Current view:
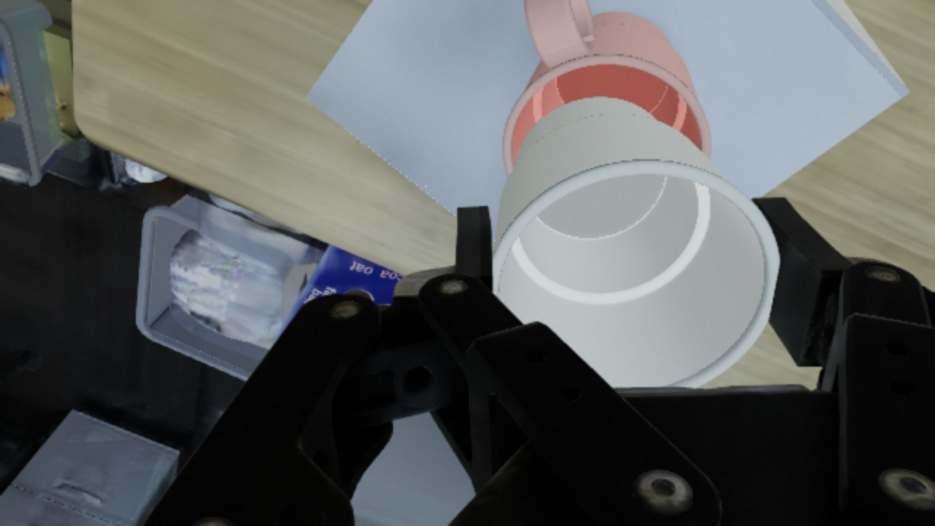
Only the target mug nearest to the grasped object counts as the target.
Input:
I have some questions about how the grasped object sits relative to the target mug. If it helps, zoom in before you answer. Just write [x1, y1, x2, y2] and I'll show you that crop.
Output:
[360, 20, 770, 430]
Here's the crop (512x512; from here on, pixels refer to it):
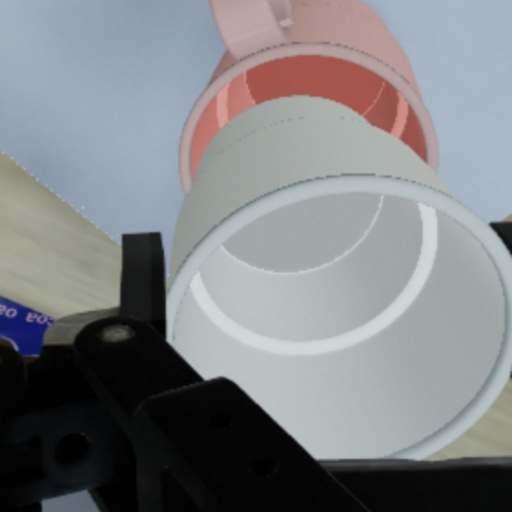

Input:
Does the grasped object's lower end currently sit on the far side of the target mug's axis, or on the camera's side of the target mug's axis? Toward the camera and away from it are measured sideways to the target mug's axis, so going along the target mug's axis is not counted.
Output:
Far side

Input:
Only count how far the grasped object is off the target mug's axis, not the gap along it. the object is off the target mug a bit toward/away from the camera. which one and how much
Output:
away, 1 mm

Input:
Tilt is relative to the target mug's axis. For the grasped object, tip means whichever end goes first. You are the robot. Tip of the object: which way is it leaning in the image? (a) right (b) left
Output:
b

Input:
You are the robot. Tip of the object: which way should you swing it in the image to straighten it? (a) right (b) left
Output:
a

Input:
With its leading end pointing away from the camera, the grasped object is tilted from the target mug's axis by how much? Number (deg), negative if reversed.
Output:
6.1

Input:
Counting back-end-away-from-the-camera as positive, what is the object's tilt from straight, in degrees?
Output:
-6.1 degrees

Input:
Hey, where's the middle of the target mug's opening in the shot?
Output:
(303, 169)

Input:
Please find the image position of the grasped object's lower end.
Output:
(290, 190)

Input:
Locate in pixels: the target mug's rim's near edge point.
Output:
(317, 55)

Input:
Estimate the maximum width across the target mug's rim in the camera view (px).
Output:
237 px

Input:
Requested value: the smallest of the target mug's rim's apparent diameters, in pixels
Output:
210 px

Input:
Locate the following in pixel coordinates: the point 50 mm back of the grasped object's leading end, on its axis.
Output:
(323, 298)

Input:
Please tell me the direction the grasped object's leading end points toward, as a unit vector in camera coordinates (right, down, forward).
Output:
[0.03, -0.52, 0.86]

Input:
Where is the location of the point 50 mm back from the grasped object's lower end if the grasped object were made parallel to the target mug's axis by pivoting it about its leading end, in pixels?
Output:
(275, 318)

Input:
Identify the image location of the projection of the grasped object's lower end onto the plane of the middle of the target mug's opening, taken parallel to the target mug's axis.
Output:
(293, 171)
